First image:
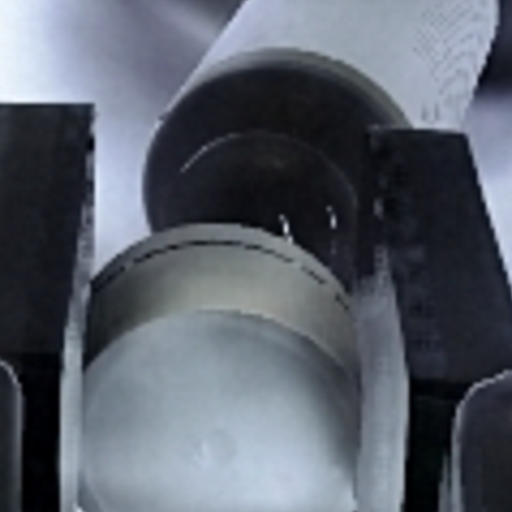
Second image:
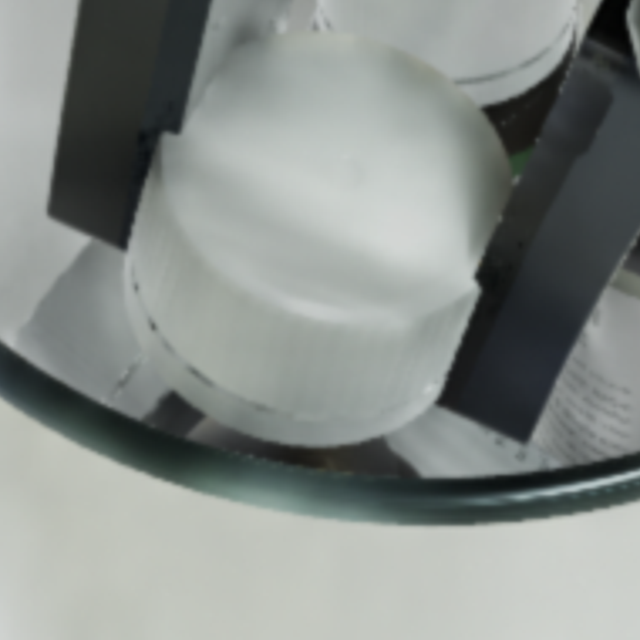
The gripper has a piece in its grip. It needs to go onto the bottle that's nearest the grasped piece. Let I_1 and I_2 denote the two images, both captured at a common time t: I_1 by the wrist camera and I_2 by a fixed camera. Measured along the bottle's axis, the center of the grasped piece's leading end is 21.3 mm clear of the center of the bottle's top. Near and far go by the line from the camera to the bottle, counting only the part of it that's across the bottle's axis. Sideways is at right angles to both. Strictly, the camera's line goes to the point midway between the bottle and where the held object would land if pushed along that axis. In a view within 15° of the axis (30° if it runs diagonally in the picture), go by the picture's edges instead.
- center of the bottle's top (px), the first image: [253, 243]
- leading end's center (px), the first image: [213, 358]
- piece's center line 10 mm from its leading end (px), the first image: [214, 426]
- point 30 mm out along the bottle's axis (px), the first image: [159, 415]
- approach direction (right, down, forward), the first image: [0.33, -0.33, 0.88]
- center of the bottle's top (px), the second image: [282, 485]
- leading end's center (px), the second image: [297, 296]
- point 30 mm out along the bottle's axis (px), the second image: [262, 201]
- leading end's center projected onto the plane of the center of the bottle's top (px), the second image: [308, 487]
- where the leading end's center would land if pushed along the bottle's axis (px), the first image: [274, 242]
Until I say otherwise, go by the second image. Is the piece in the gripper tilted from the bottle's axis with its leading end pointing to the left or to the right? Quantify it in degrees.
13° left
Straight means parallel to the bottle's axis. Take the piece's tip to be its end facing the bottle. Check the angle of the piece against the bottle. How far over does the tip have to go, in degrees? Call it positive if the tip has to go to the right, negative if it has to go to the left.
+13°
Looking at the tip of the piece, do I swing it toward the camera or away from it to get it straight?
Toward
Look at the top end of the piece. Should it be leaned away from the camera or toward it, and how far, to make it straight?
Away from the camera, 6 degrees
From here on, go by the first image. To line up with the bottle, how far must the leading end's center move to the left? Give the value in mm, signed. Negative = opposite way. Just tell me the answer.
1.5
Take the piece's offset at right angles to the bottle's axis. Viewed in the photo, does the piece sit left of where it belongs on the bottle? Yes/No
No
